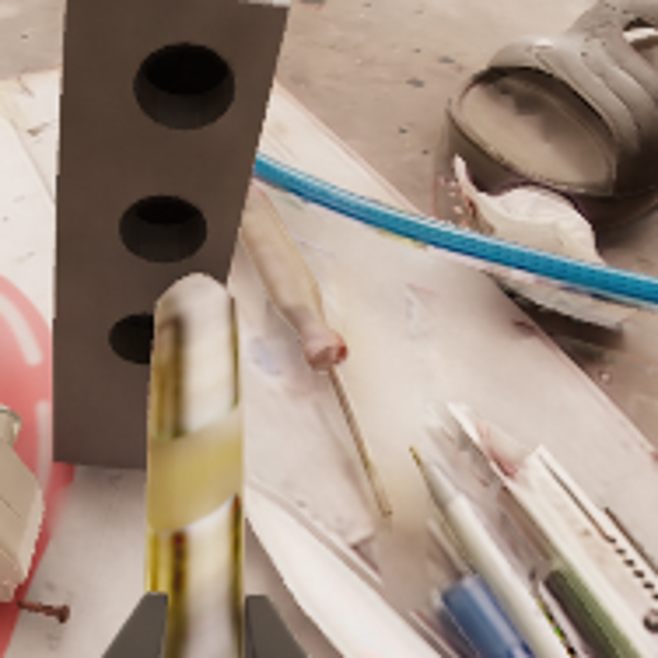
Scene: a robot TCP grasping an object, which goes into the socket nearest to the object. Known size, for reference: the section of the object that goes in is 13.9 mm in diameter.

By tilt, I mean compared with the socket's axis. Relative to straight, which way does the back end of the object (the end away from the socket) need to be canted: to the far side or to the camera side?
Camera side

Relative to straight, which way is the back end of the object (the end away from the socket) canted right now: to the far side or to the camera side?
Far side

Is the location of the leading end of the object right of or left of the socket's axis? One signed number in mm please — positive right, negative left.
6.4
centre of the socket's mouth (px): (162, 230)
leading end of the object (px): (197, 284)
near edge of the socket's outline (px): (163, 195)
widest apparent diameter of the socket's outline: 89 px
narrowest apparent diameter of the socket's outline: 68 px
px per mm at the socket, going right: 5.5
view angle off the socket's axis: 40°
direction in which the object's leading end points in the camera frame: [0.00, -0.81, 0.58]
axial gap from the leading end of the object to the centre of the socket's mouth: 14.1 mm
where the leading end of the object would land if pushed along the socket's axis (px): (198, 230)
